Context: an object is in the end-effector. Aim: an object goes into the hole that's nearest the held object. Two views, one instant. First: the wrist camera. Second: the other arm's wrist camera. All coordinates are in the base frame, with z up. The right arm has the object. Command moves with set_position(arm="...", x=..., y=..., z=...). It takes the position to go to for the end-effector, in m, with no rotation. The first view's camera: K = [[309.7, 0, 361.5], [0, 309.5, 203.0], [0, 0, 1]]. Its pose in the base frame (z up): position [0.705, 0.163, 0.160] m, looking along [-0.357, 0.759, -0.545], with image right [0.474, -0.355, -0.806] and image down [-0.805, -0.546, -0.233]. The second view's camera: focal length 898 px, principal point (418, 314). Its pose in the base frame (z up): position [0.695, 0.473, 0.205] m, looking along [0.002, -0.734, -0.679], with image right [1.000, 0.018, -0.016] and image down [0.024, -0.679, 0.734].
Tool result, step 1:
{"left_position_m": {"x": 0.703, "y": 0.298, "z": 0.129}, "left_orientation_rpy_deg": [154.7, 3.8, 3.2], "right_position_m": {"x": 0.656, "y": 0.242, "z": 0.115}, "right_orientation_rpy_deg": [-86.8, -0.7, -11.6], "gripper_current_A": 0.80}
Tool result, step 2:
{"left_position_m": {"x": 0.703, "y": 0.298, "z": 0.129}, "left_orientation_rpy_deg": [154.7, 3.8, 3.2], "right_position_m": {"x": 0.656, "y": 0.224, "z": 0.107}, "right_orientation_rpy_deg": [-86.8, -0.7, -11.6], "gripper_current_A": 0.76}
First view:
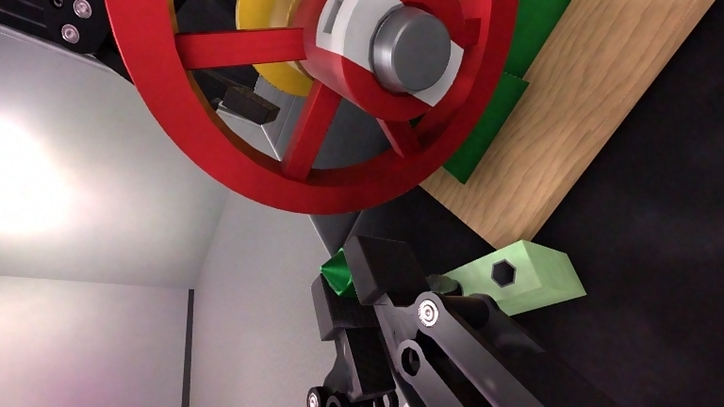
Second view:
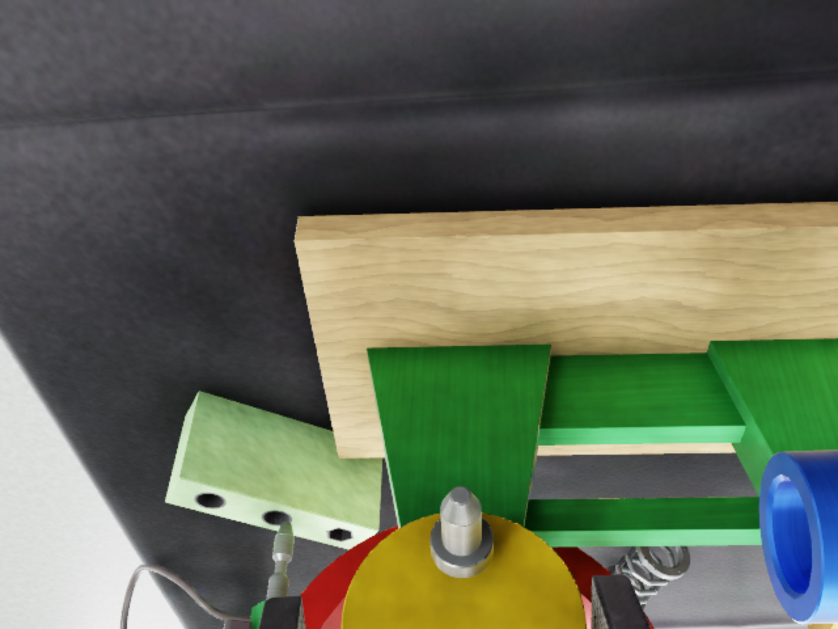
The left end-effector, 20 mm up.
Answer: set_position(arm="left", x=0.703, y=0.298, z=0.149)
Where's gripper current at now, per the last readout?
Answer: 0.76 A
